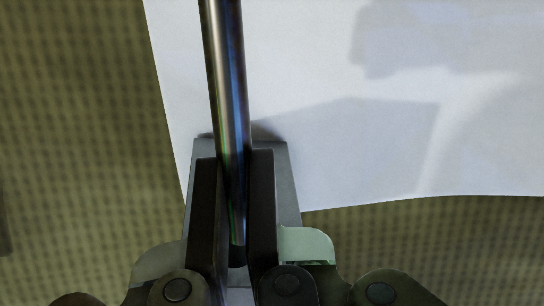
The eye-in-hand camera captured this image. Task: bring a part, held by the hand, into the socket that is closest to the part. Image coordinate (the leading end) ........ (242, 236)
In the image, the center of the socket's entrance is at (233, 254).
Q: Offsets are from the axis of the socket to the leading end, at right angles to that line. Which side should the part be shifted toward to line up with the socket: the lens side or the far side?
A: the far side
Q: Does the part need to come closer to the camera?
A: No.
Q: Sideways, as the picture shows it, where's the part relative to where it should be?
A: Too far right
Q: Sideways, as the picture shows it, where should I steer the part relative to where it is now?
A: Further left
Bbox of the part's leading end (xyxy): [225, 226, 258, 247]
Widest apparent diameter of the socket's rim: 39 px
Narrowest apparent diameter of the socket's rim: 26 px
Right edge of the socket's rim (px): (252, 255)
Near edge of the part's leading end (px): (241, 247)
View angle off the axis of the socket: 48°
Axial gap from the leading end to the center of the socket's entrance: 10.8 mm
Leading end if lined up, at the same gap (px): (235, 226)
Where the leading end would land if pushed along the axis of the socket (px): (240, 264)
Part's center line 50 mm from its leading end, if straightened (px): (253, 75)
